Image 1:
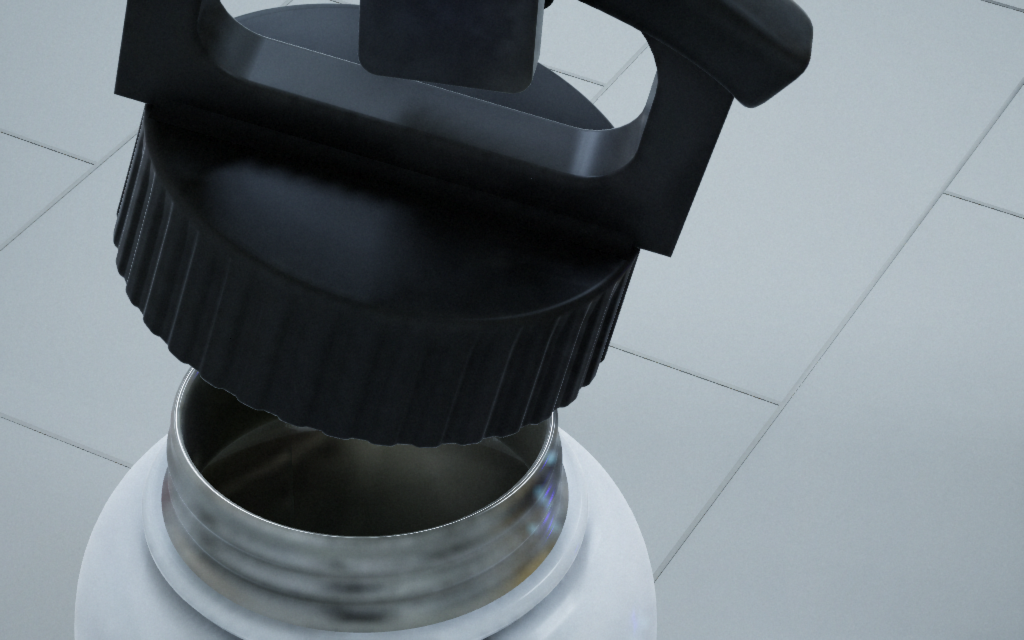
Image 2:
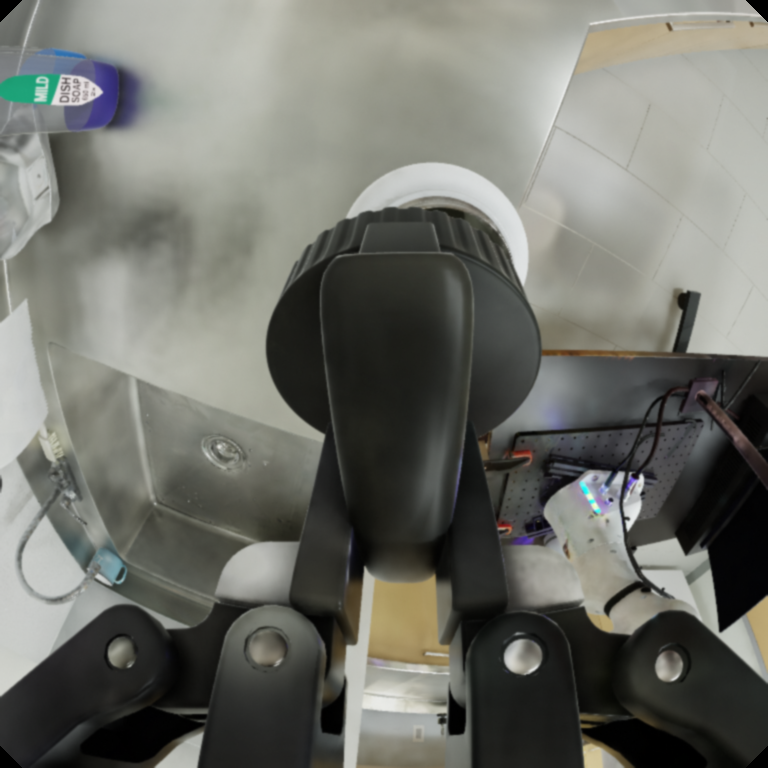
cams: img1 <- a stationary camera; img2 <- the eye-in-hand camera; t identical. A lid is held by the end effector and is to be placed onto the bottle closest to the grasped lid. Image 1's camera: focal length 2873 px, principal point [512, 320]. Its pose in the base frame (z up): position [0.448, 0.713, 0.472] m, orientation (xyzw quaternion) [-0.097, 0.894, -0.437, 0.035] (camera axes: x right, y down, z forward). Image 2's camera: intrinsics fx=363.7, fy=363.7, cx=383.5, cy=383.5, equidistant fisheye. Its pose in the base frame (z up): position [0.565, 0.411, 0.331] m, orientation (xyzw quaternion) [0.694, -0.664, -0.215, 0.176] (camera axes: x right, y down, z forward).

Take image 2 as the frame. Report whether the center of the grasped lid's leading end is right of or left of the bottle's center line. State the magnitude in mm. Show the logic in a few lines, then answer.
Leading end at [403, 323], bottle at [440, 280]
Gap along the axis ≈ 35.3 mm
Pushed straight on, it lands at [405, 287]
Its miss has a component of 35.9 px left
Scale that way ≈ 2.69 px/mm
Offset = 35.9 / 2.69 = 13.3 mm
So: left, 13.3 mm

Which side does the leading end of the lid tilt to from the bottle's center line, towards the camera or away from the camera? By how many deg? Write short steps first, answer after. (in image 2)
Leading end at [403, 323]
50 mm back along its center line: [400, 479]
If it were straight, that would be at [398, 439]
The difference has a component of 45.3 px away from the camera
At about 4.07 px/mm, that's 45.3 / 4.07 = 11.1 mm
Its rear end leans asin(11.1 / 50) = 13° that way, so its leading end points towards the camera
So: towards, 13°

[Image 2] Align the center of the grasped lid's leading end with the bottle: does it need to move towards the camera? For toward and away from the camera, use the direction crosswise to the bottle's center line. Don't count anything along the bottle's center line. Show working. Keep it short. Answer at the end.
Image 2: leading end at [403, 323], bottle at [440, 280]
Image 1: leading end at [364, 274], bottle at [365, 410]
Let g be the gap along the axis, d the offset away from image 2's camera, and s the offset to the right in image 2
s ≈ -13.3 mm
In image 2 it looks 8.8 mm out along the axis: 0.28 g + 0.94 d + 0.17 s = 8.8
In image 1 it looks 18.5 mm out along the axis: 0.77 g - 0.05 d + 0.64 s = 18.5
Solving: g = 35.2 mm, d = 1.3 mm
So: yes
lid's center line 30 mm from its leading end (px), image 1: [414, 98]
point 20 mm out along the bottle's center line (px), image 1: [364, 303]
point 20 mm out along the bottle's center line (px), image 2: [445, 297]
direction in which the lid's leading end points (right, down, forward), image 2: [0.05, -0.71, 0.71]
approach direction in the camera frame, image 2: [0.07, -0.53, 0.85]
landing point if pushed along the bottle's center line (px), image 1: [366, 470]
